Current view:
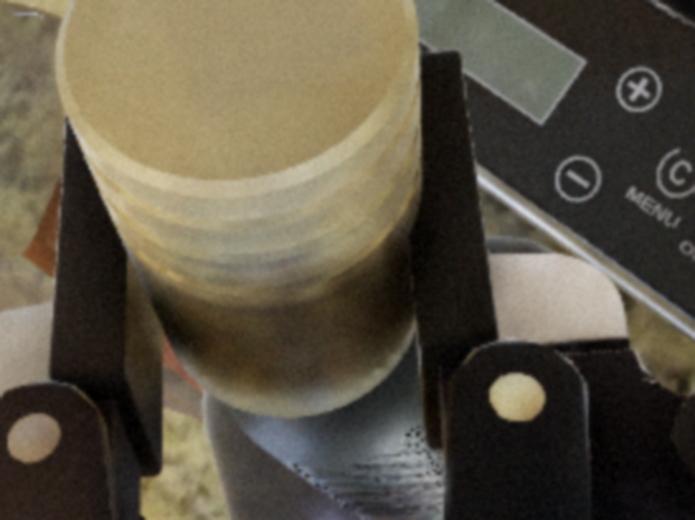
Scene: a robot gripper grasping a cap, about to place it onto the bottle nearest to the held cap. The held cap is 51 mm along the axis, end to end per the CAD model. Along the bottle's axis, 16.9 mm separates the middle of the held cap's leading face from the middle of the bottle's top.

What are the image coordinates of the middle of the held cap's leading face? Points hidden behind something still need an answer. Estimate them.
(291, 294)

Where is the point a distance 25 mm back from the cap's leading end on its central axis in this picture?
(267, 186)

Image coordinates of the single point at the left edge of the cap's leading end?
(163, 296)

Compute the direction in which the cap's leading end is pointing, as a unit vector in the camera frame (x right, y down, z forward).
[0.10, 0.52, 0.85]

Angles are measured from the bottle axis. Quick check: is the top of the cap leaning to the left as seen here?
No.

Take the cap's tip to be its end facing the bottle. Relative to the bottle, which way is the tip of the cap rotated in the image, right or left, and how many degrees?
Left, 8.6 degrees

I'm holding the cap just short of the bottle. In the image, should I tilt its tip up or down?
Up

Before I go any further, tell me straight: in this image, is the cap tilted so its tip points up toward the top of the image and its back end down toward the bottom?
No

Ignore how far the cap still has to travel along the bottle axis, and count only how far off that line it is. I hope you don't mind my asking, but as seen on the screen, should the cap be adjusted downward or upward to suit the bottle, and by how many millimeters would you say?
Downward, 2.2 mm

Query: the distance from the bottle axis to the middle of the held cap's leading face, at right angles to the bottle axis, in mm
2.2
